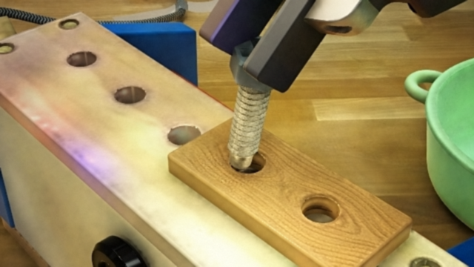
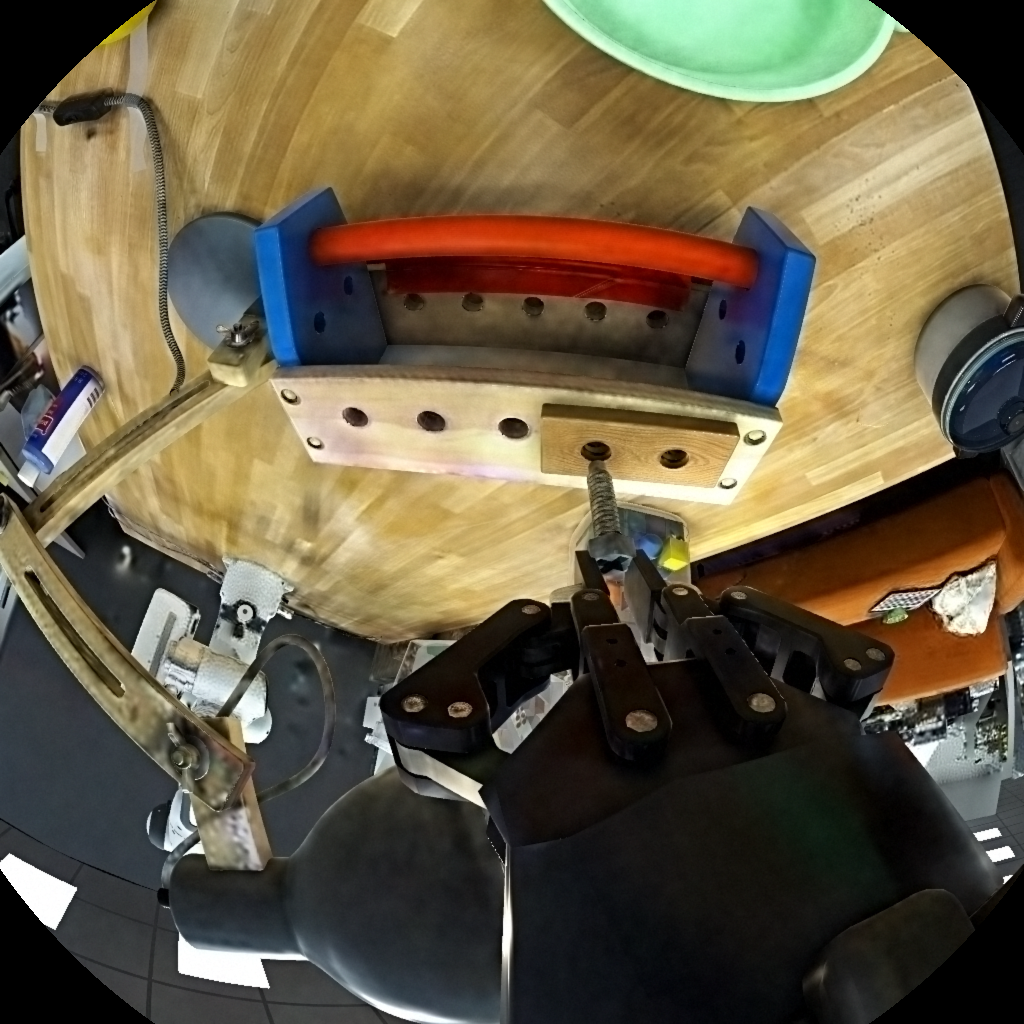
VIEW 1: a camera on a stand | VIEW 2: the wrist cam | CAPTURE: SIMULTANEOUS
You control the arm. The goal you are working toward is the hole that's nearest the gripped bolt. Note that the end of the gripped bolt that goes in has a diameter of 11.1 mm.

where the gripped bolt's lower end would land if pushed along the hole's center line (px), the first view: (239, 168)
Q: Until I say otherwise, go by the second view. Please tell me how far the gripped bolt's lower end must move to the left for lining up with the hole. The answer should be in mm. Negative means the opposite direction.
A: 0.5
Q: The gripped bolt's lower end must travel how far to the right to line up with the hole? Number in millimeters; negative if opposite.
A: -0.5
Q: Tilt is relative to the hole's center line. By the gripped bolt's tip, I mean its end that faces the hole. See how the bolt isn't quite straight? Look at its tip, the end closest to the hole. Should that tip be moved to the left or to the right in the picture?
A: Right
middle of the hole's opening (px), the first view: (247, 161)
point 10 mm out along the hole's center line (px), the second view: (595, 469)
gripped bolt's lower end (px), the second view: (597, 465)
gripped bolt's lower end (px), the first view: (239, 162)
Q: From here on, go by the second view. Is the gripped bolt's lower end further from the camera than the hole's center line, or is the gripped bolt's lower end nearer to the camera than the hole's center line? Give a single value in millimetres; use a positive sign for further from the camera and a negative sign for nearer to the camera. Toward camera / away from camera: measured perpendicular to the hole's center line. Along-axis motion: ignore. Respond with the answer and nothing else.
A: 5.3
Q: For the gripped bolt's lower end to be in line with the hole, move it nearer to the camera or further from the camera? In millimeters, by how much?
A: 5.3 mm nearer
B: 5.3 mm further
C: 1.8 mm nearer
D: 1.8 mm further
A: A
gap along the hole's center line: 3.3 mm
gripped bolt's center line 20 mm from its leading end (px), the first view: (247, 122)
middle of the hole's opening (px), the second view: (596, 452)
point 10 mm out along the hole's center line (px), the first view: (248, 141)
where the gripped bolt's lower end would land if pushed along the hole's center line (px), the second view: (597, 459)
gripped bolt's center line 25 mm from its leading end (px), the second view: (604, 510)
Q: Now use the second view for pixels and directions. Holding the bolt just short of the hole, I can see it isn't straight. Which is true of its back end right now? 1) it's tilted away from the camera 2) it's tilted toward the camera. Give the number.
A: 2
